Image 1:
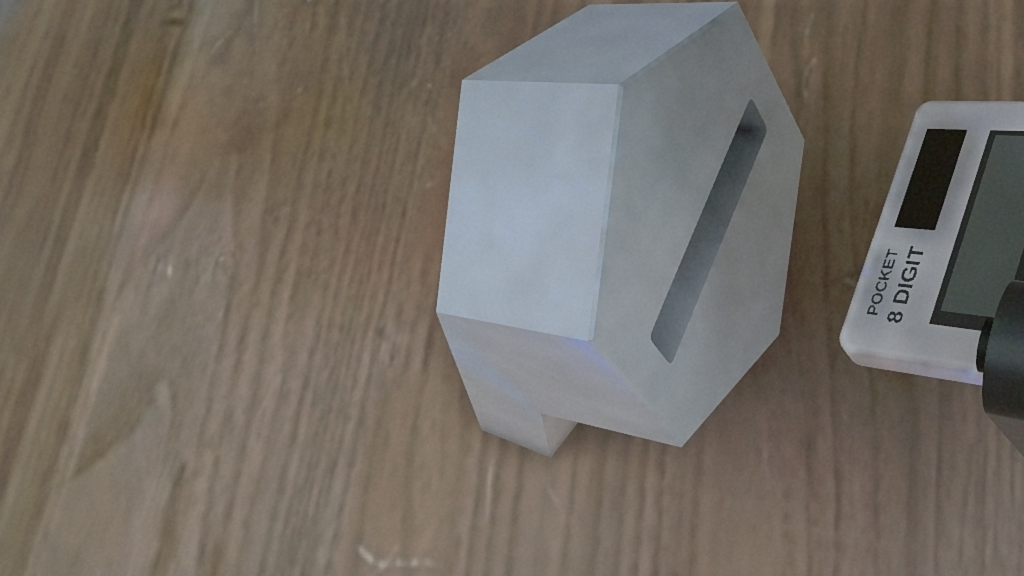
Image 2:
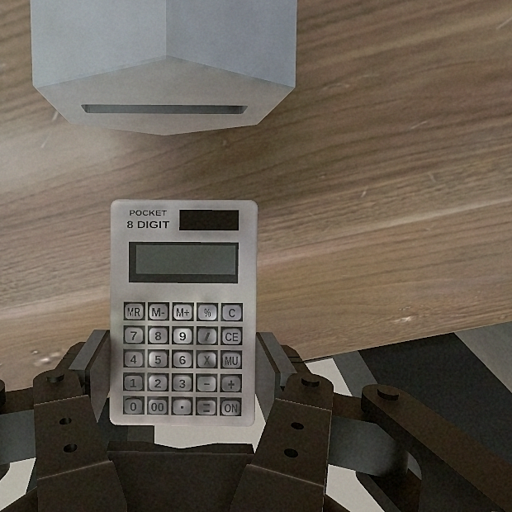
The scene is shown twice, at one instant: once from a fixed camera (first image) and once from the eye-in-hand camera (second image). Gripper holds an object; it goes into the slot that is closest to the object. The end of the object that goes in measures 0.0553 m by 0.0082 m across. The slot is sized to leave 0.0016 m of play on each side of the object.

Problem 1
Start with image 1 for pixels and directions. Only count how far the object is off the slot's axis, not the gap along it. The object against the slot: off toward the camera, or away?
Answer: away

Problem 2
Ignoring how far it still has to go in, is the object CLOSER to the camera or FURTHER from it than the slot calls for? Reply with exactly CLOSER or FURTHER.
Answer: FURTHER

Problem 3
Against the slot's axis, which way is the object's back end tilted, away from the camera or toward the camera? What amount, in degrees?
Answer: Toward, 4°

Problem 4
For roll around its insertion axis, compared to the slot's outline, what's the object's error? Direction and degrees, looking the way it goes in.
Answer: Counterclockwise 3°

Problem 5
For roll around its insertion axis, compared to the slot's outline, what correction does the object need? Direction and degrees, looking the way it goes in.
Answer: Clockwise 3°

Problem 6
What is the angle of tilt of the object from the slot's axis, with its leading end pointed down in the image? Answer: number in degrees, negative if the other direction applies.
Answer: +1

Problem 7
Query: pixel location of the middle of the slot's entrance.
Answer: (711, 227)

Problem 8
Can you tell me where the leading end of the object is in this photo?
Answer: (884, 228)

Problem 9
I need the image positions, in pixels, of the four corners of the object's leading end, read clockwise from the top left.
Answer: (917, 99), (929, 122), (848, 363), (833, 345)

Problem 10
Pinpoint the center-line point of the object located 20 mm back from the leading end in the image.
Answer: (989, 236)

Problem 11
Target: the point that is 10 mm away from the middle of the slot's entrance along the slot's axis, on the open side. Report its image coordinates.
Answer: (756, 232)

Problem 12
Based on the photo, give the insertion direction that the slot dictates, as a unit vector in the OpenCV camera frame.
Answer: [-0.78, -0.13, 0.61]

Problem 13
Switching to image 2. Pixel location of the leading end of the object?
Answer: (183, 200)

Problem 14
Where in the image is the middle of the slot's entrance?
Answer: (164, 109)

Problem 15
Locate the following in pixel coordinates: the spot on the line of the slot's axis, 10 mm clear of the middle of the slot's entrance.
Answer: (165, 137)

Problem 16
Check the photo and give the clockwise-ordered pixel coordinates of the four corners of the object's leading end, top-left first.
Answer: (111, 198), (257, 199), (253, 201), (114, 201)

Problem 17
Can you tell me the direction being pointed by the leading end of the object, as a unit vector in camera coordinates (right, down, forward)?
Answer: [0.01, -1.00, -0.01]

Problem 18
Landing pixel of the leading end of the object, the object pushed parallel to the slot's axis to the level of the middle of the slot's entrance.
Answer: (183, 113)

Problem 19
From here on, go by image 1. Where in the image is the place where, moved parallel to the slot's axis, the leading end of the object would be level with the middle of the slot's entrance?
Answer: (732, 213)

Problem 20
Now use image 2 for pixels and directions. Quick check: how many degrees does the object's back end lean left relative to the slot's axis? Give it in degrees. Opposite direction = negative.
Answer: +1

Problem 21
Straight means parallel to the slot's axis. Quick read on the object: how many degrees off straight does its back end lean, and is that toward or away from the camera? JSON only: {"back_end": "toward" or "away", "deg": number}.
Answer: {"back_end": "toward", "deg": 4}

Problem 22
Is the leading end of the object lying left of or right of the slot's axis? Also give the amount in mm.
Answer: Right, 7.0 mm

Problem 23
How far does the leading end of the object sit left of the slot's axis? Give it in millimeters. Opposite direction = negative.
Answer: -7.0
